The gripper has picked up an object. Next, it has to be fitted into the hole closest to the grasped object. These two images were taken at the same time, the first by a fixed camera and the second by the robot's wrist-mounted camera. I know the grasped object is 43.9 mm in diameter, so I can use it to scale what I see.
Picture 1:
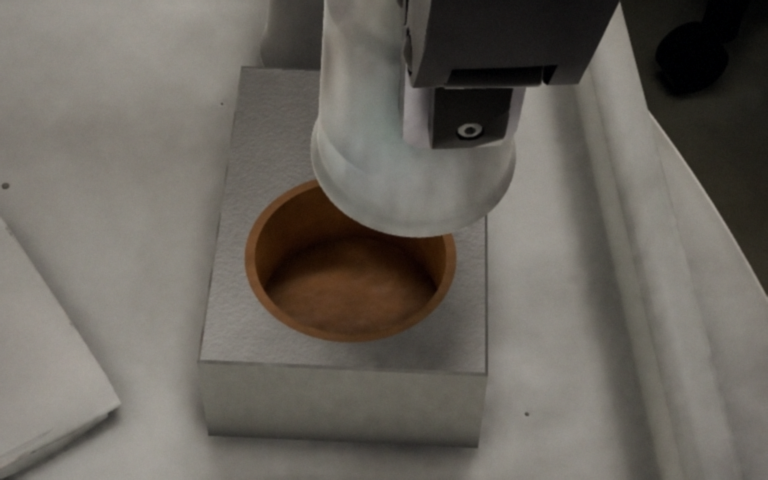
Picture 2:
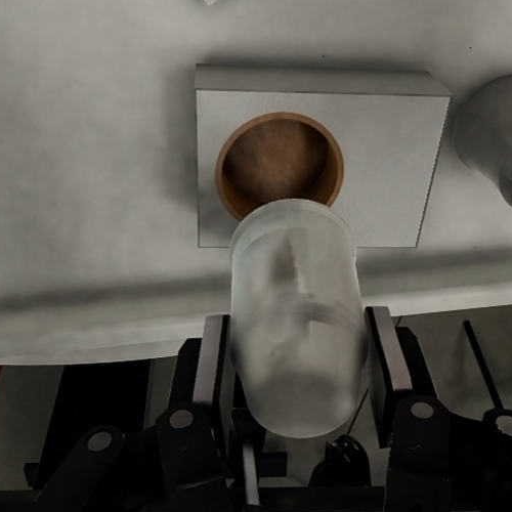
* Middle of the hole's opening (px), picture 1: (350, 254)
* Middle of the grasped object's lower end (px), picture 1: (412, 154)
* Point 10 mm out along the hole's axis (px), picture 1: (350, 227)
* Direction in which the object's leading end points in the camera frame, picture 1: [-0.05, 0.55, 0.83]
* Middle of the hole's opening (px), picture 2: (279, 176)
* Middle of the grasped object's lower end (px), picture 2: (292, 253)
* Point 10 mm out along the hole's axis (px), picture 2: (282, 187)
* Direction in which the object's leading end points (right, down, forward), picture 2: [-0.01, -0.62, 0.78]
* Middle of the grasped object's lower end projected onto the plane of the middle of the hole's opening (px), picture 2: (282, 207)
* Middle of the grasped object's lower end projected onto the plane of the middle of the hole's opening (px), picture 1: (408, 251)

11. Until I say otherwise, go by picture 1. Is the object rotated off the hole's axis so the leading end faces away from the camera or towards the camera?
Away

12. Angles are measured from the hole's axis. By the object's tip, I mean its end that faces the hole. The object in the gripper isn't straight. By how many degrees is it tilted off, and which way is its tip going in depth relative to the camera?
5°, tip away from the camera

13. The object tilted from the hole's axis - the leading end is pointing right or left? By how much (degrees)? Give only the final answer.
Left, 2 degrees

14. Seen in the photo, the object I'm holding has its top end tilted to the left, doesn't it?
No

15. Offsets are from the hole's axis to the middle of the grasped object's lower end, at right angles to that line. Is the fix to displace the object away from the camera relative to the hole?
No
